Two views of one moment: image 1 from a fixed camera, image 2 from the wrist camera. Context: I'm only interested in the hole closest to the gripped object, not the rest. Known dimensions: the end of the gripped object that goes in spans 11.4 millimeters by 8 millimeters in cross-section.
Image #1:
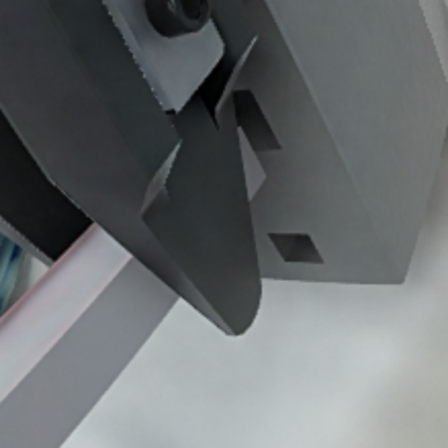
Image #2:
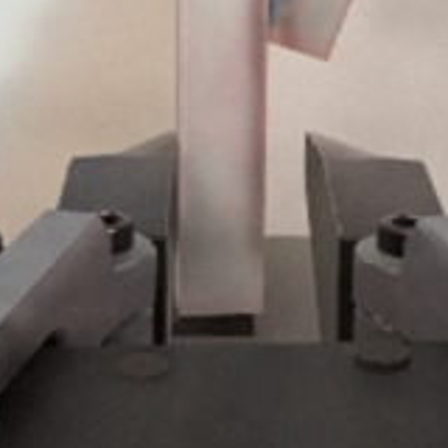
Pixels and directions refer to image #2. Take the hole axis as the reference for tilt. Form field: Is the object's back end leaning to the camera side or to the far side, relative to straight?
The back end leans 7° to the camera side.
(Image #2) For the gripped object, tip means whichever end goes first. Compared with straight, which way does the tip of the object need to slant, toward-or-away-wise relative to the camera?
Toward the camera
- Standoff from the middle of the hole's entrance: 1.3 mm
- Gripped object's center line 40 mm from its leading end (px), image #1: [25, 388]
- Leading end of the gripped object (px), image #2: [218, 300]
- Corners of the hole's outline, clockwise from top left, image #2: [153, 307], [252, 307], [255, 337], [151, 336]
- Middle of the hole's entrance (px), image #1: [223, 123]
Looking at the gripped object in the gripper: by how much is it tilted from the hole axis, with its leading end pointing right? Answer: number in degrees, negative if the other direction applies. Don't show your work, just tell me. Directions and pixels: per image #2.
1
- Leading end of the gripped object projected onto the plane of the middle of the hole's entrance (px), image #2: [218, 309]
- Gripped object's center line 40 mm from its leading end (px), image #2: [215, 15]
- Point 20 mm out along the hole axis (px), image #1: [145, 241]
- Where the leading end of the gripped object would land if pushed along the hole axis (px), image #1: [224, 149]
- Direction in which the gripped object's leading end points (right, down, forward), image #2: [0.01, 0.97, 0.25]
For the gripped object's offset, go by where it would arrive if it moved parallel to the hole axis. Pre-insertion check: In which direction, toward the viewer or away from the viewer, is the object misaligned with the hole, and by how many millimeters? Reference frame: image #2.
Away from the viewer, 4.4 mm
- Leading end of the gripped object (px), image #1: [220, 155]
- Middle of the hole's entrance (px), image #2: [203, 322]
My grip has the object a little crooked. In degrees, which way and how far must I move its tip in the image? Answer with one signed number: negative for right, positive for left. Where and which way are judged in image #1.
5°
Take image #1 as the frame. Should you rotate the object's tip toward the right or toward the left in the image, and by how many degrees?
Toward the left, 5°
